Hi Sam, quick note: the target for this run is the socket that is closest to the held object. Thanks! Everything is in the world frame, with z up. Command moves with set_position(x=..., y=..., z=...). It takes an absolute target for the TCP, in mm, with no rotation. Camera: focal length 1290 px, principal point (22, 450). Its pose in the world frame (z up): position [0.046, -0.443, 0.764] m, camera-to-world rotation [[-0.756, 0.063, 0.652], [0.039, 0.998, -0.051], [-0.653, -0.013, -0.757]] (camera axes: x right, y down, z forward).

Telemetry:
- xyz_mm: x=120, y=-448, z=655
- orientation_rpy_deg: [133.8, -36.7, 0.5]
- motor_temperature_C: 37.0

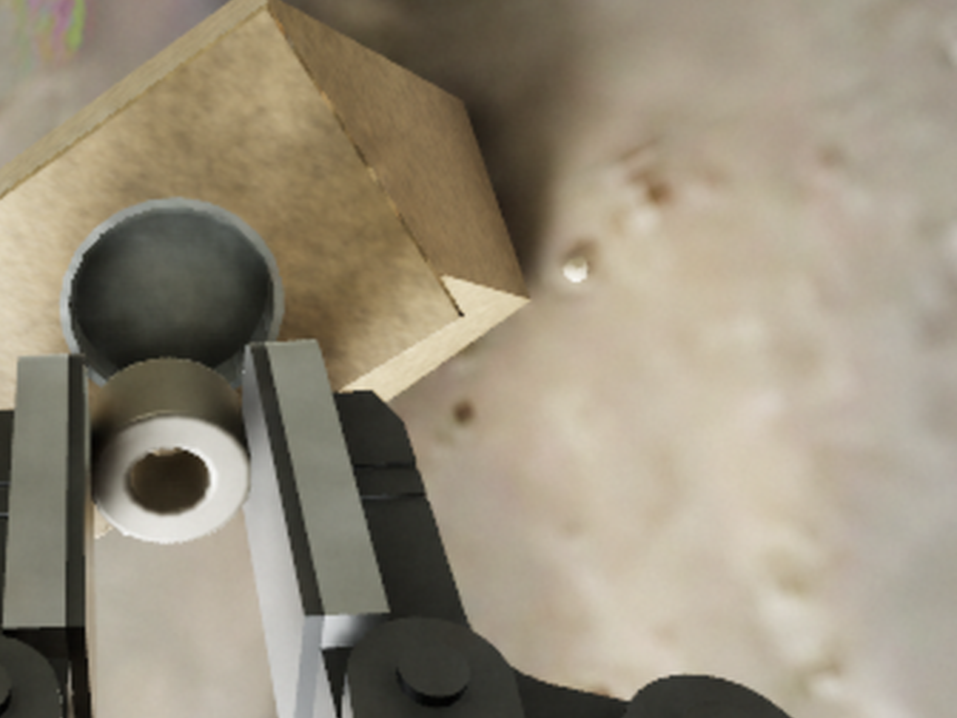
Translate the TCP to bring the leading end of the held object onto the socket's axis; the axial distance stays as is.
set_position(x=116, y=-459, z=659)

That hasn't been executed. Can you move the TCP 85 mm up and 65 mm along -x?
set_position(x=55, y=-448, z=740)
